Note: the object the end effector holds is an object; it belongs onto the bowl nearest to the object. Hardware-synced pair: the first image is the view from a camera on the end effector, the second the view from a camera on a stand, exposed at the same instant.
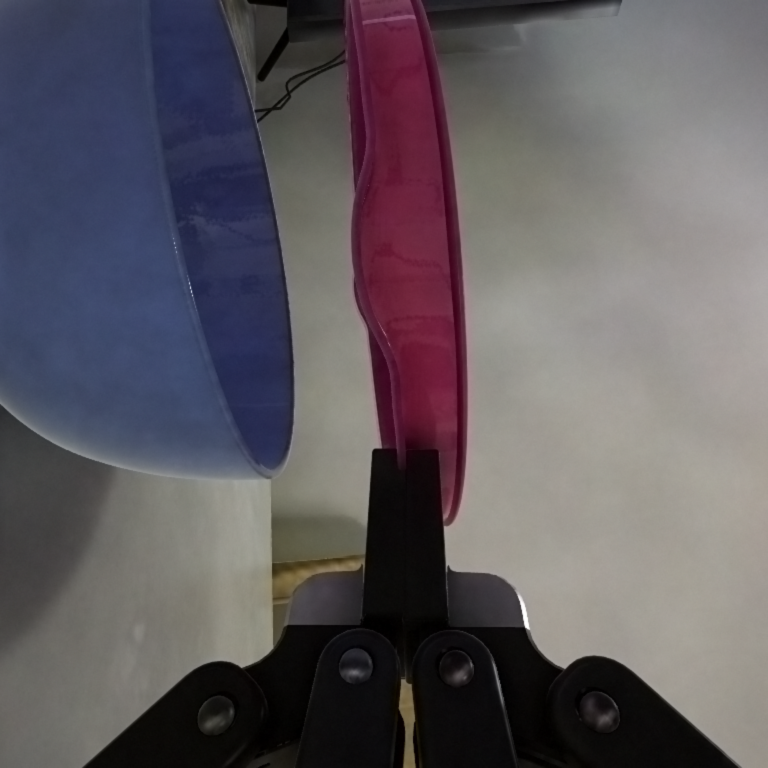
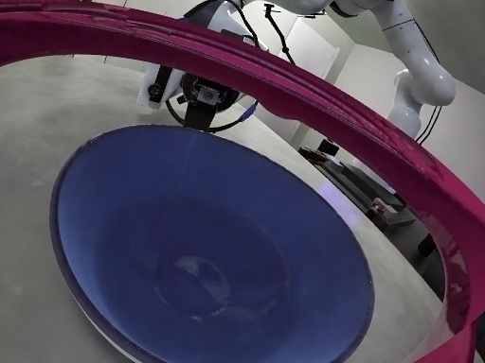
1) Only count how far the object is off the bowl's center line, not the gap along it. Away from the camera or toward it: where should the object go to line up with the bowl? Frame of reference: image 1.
Toward it

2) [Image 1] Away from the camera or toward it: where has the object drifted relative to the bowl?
Away from it

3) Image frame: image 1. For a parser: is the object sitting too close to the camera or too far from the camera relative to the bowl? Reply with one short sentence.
It is too far from the camera.

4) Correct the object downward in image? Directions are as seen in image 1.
No

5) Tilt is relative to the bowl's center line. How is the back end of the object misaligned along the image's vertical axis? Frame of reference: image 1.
Tilted down
